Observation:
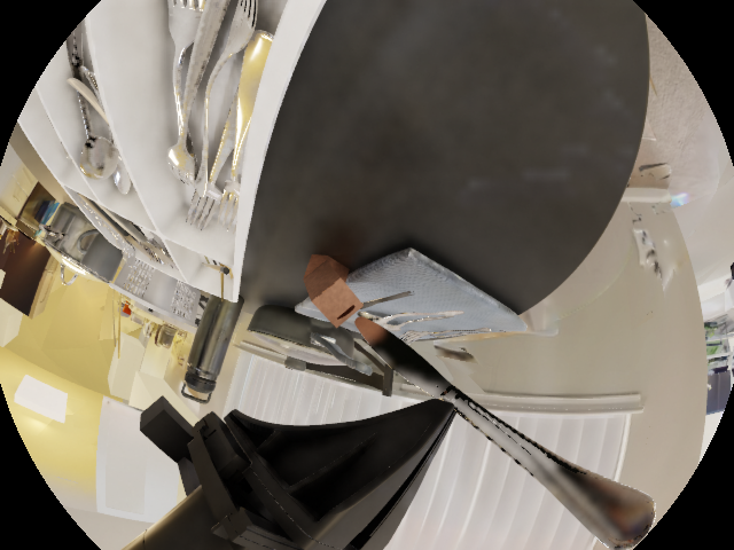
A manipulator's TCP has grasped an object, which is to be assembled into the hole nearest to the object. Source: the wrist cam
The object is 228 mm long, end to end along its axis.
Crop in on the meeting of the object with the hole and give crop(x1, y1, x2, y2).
crop(310, 270, 430, 390)
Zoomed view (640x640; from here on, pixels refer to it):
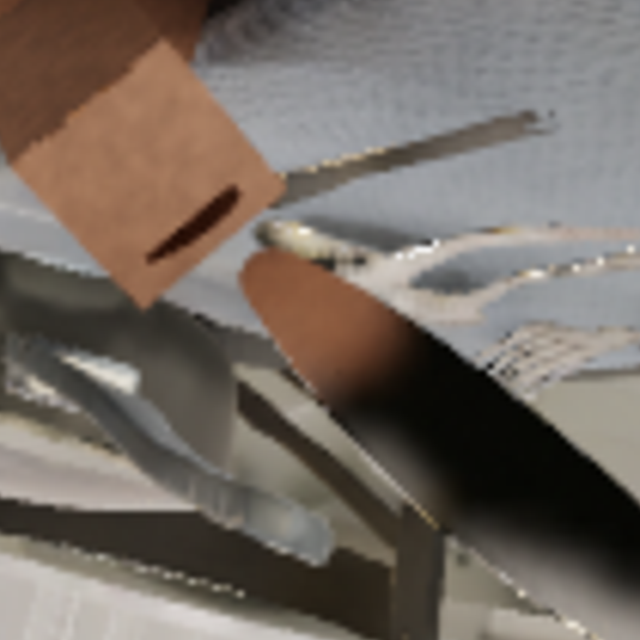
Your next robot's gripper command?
Tilt the object's rear end 6° to the left and 4° toward the bottom of the picture, pivoting on its leading end. Shift the object 6.5 mm to the left and 2.6 mm toward the top of the picture. Then push it straight in.
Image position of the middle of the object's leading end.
(249, 258)
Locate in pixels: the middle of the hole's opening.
(195, 228)
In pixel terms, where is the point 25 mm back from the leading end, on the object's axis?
(320, 319)
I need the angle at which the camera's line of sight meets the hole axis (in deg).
29°
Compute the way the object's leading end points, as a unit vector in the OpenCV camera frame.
[-0.43, -0.20, 0.88]
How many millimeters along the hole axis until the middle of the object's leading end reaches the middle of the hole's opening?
7.9 mm
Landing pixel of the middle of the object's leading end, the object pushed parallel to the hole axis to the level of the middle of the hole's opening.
(234, 237)
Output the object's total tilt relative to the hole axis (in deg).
7°
